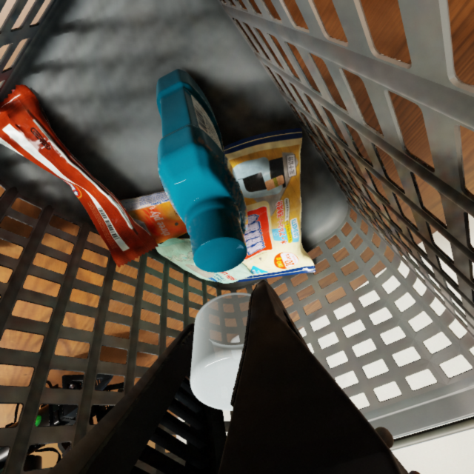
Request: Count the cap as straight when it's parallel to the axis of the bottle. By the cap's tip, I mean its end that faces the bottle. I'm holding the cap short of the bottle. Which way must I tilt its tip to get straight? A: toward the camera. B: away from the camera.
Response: A
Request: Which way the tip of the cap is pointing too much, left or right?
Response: It points too much to the right.
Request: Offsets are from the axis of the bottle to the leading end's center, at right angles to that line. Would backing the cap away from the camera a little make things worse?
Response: Yes
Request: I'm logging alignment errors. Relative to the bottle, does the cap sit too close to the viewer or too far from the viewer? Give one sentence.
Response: It sits too far from the viewer.
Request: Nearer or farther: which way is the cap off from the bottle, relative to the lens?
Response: Farther
